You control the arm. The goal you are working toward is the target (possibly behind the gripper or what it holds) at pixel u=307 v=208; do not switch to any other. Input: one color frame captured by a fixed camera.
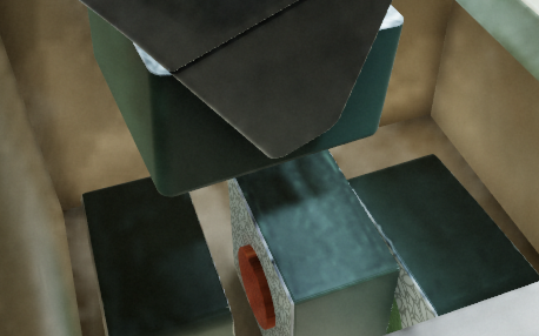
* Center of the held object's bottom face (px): (229, 97)
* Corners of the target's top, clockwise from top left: (224, 159), (320, 133), (403, 266), (290, 304)
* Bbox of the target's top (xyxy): [224, 133, 403, 304]
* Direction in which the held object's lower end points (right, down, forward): [-0.08, 0.74, 0.67]
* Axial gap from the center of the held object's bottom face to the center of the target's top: 25.9 mm
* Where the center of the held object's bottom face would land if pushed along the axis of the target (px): (236, 198)
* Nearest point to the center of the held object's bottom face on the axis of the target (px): (311, 107)

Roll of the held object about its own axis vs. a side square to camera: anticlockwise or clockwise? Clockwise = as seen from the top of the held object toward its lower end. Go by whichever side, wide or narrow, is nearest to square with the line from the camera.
Anticlockwise

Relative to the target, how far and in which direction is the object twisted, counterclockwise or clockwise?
It's twisted 4.7° counterclockwise.

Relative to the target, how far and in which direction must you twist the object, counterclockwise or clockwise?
Twist it 4.7° clockwise.

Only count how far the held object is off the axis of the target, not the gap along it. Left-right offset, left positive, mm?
13.6 mm

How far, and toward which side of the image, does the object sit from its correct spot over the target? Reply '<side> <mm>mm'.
left 13.6mm

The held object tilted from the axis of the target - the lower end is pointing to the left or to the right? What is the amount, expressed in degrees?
Left, 5.2°

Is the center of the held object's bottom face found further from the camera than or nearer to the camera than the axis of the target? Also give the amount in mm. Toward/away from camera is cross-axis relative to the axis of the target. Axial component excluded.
Further, 2.9 mm

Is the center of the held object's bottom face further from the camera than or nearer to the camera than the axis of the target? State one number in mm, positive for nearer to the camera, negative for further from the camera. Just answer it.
-2.9
